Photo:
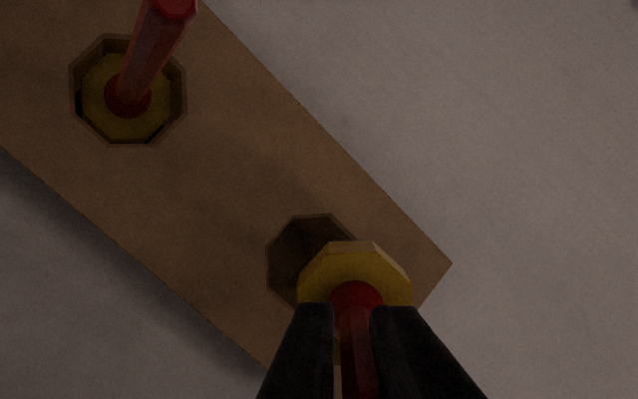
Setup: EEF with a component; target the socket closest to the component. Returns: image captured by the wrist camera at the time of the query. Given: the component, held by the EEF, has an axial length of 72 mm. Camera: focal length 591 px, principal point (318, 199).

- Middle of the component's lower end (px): (349, 273)
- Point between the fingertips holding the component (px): (361, 293)
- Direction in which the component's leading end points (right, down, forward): [0.02, -0.10, 1.00]
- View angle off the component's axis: 13°
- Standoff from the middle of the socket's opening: 18.6 mm
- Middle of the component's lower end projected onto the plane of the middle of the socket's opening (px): (319, 263)
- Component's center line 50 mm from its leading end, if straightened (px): (484, 317)
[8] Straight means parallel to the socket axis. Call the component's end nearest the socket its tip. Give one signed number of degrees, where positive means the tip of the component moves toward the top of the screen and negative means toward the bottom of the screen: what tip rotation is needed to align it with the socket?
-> -12
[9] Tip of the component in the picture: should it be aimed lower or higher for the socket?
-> lower
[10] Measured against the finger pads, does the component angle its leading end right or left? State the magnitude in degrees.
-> 0°
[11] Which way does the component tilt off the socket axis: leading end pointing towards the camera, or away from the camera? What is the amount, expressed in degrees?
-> Away, 20°
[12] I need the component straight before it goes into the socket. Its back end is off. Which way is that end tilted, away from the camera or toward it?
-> Toward the camera.
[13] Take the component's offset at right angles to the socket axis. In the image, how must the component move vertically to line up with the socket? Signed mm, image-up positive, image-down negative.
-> -0.6 mm
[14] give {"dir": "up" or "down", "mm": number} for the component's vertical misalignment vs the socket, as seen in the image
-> {"dir": "up", "mm": 0.6}
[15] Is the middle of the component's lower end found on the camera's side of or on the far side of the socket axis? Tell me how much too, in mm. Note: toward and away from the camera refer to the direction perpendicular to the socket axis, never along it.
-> Far side, 1.6 mm
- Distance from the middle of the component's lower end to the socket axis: 1.7 mm
